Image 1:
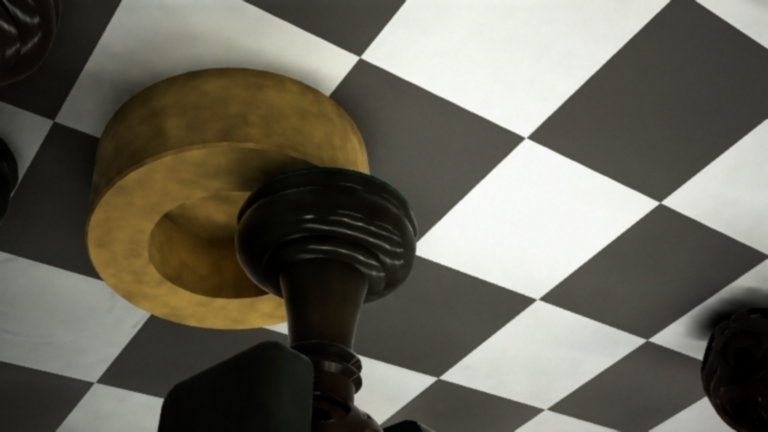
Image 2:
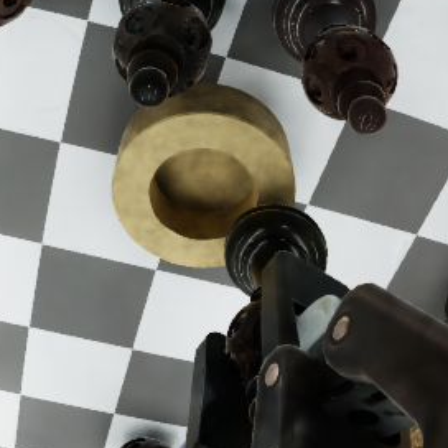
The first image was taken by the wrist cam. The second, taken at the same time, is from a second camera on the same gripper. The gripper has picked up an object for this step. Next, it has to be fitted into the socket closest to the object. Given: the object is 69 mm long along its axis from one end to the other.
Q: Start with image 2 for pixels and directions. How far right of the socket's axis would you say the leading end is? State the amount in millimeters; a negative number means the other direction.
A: +19
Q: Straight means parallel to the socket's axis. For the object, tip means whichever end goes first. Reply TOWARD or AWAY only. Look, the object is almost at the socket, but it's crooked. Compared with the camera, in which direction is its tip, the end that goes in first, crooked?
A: AWAY
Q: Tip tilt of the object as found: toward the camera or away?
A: As found, the tip is tilted 7° away from the camera.
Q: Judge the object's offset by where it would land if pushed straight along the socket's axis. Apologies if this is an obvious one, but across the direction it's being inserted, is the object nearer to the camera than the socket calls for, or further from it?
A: further
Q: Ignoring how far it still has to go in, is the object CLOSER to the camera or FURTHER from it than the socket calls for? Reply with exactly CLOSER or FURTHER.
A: FURTHER
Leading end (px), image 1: (327, 221)
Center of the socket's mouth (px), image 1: (234, 248)
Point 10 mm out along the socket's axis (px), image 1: (234, 293)
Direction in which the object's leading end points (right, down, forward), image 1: [0.03, -0.79, 0.62]
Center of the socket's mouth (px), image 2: (203, 196)
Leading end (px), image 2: (276, 247)
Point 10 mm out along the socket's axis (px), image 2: (203, 216)
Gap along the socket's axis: 9 mm
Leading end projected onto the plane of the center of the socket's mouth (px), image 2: (274, 228)
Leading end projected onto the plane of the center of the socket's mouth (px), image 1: (324, 181)
